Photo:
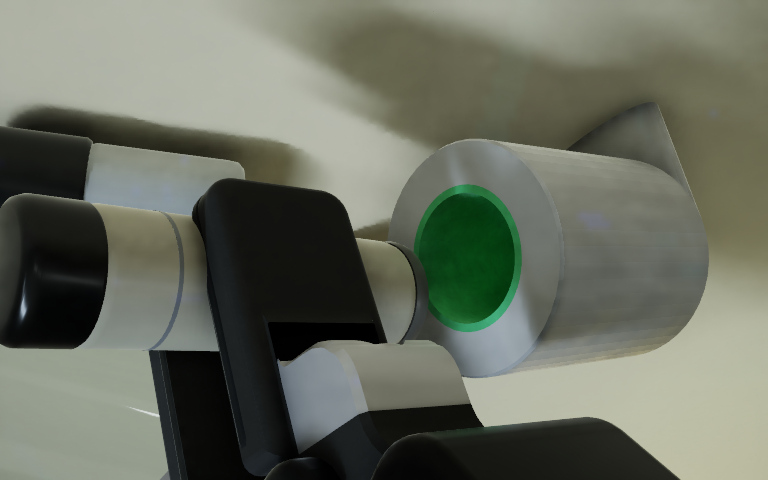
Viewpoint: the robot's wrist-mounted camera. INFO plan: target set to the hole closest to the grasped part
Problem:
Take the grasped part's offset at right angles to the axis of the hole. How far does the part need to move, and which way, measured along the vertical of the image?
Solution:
6 mm toward the top
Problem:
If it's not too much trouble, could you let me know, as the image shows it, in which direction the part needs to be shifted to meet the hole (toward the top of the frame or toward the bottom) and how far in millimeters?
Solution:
Toward the top of the frame, 6 mm
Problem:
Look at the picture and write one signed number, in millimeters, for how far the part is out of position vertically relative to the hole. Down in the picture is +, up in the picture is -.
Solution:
+6 mm
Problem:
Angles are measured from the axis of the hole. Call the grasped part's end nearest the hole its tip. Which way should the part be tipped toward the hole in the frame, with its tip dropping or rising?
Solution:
rising
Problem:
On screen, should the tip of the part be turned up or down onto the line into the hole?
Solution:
up
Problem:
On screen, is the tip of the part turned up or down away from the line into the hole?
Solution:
down
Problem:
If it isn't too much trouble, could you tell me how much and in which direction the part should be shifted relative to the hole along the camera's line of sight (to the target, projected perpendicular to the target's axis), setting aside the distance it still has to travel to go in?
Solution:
7 mm toward the camera
